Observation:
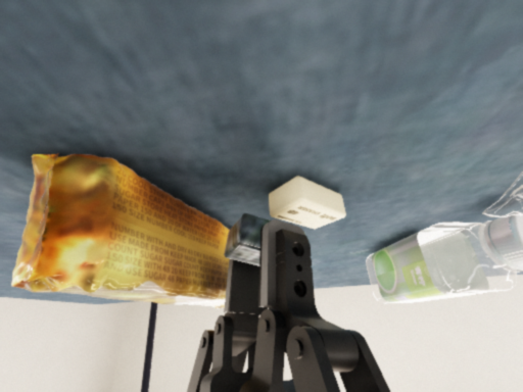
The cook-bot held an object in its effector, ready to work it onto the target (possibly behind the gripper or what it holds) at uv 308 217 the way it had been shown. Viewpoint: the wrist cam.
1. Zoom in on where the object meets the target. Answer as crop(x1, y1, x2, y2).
crop(110, 90, 370, 350)
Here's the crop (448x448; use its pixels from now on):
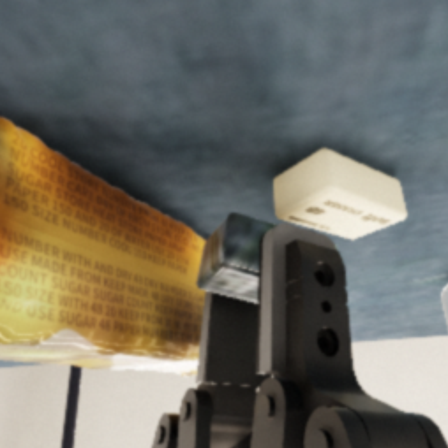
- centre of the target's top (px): (342, 219)
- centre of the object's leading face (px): (268, 241)
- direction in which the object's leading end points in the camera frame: [0.11, -0.83, 0.55]
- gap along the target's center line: 8 mm
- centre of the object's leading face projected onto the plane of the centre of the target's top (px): (267, 217)
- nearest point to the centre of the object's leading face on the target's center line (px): (346, 242)

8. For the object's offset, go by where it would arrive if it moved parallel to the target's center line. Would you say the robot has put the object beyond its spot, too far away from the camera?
No

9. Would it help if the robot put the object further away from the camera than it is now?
Yes

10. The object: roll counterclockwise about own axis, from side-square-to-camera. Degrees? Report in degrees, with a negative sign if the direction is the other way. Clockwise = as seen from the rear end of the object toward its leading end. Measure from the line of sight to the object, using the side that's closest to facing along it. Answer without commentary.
-22

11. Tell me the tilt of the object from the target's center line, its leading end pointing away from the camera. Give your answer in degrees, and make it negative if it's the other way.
6

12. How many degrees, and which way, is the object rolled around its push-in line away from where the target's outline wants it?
15° counterclockwise.

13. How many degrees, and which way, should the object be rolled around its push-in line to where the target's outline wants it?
15° clockwise.

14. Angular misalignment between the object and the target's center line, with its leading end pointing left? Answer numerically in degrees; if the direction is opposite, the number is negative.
-8

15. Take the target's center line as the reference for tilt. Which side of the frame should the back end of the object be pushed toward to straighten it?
Right
